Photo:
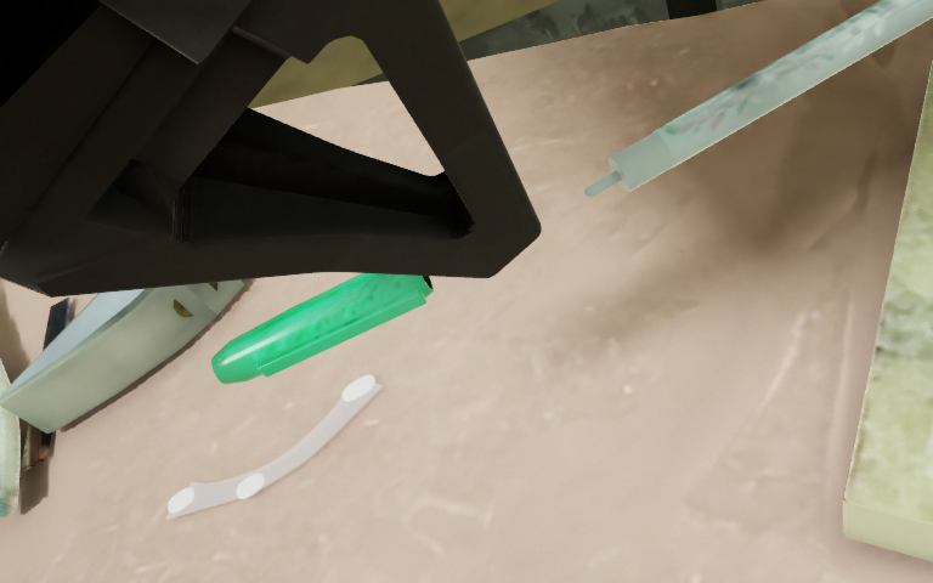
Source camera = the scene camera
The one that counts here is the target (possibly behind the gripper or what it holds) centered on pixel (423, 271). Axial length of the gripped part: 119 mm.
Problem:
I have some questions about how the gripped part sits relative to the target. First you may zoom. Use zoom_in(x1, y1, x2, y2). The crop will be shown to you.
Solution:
zoom_in(310, 0, 830, 520)
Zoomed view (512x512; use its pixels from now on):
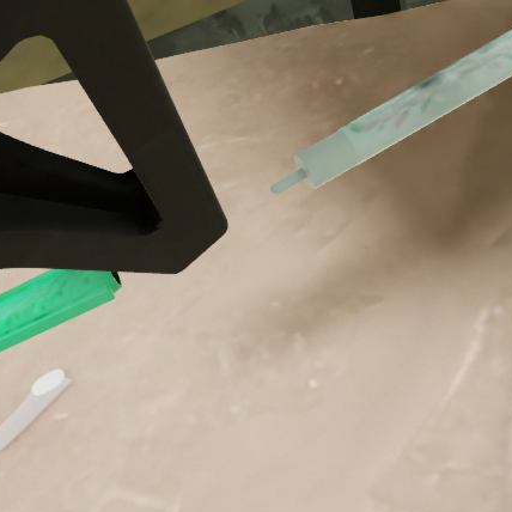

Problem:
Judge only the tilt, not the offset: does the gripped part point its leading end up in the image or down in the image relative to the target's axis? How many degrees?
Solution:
down, 4.1°

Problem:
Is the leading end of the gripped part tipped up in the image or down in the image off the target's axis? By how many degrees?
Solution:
down, 4.1°

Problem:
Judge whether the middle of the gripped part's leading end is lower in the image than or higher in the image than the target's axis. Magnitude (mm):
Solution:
lower, 0.2 mm

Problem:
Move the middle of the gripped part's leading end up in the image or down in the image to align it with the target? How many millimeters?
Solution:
up, 0.2 mm

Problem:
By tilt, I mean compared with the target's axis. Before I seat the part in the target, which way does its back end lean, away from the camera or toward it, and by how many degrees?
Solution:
Away from the camera, by 5.4 degrees.

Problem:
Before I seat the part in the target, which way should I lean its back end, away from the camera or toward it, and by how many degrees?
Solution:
Toward the camera, by 5.4 degrees.

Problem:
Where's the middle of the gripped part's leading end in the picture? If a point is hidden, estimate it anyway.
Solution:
(271, 191)

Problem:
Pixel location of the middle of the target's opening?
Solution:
(112, 267)

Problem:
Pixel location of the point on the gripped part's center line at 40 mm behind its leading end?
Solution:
(457, 84)

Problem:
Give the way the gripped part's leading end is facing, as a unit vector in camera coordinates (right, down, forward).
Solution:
[-0.87, 0.50, 0.02]

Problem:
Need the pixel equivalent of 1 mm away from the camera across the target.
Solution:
0.8

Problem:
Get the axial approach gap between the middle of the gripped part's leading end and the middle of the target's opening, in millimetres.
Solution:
33.8 mm

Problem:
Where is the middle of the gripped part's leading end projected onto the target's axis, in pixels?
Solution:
(269, 191)

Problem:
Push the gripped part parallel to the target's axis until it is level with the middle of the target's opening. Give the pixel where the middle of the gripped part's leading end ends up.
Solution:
(110, 269)
